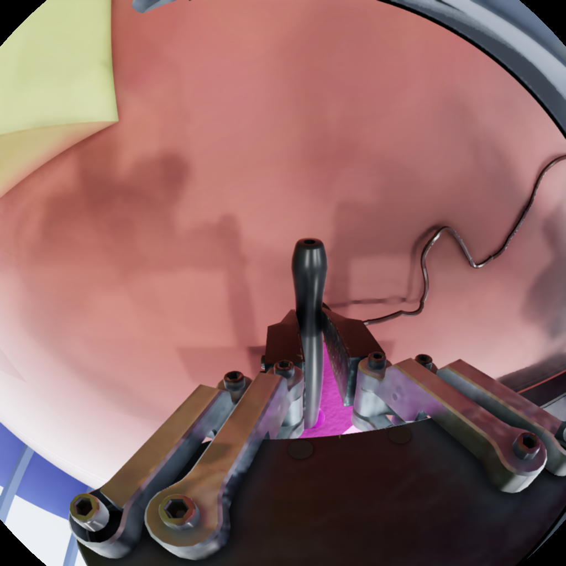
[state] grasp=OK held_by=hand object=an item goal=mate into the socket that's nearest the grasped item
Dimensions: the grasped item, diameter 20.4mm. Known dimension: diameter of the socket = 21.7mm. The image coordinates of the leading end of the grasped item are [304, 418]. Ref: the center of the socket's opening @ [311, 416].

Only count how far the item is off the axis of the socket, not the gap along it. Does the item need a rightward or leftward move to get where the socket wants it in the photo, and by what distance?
Rightward, 5 mm
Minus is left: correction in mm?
5 mm
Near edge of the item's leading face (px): [304, 429]
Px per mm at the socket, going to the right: 1.3
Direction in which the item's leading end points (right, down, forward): [0.05, 0.85, 0.52]
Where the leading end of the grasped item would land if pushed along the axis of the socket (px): [304, 420]
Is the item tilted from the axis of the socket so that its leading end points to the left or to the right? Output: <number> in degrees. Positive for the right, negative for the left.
-0.5
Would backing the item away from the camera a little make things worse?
No
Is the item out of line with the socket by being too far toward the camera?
Yes
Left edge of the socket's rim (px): [297, 416]
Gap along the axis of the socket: 0.3 cm
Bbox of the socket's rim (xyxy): [297, 405, 325, 428]
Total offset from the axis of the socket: 0.6 cm
